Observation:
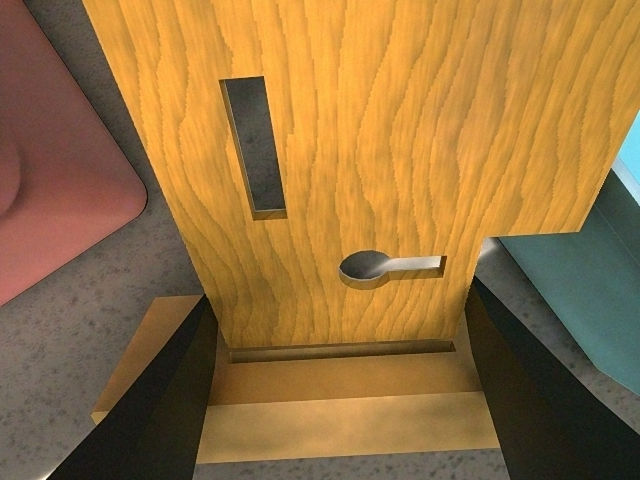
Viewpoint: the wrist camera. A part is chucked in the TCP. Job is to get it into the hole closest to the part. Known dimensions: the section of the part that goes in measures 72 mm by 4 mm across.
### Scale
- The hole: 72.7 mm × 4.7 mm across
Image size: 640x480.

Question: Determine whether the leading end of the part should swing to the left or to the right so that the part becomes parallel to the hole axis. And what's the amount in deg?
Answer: 1° left
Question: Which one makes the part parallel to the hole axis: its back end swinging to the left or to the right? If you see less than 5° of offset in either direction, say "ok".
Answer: ok
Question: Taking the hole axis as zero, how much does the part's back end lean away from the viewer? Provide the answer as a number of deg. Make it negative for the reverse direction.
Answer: -10
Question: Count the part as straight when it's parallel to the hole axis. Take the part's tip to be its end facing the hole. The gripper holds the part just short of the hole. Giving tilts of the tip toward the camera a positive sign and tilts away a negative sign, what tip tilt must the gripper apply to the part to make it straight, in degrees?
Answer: +10°
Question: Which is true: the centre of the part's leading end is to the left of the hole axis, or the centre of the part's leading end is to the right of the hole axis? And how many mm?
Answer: 0.2 mm left
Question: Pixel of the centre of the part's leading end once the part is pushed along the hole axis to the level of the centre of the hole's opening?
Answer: [340, 346]
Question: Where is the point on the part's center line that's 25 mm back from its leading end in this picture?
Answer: [336, 285]
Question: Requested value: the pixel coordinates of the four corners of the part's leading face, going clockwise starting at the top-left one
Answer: [231, 338], [451, 327], [455, 338], [229, 348]
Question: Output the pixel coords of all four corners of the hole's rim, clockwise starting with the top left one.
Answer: [229, 352], [452, 340], [457, 351], [226, 364]
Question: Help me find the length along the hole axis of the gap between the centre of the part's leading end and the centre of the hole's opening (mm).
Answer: 3.9
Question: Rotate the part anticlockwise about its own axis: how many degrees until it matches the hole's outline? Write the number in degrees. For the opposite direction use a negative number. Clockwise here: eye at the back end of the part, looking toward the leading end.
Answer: +2
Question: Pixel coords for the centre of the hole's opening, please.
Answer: [341, 352]
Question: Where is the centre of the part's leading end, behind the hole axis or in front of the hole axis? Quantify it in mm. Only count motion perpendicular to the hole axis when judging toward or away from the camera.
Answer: 2.2 mm behind
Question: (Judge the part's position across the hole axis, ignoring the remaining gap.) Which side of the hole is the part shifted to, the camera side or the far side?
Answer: The far side, 2.2 mm.
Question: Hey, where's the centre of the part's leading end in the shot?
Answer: [340, 338]
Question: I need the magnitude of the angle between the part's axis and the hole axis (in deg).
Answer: 10
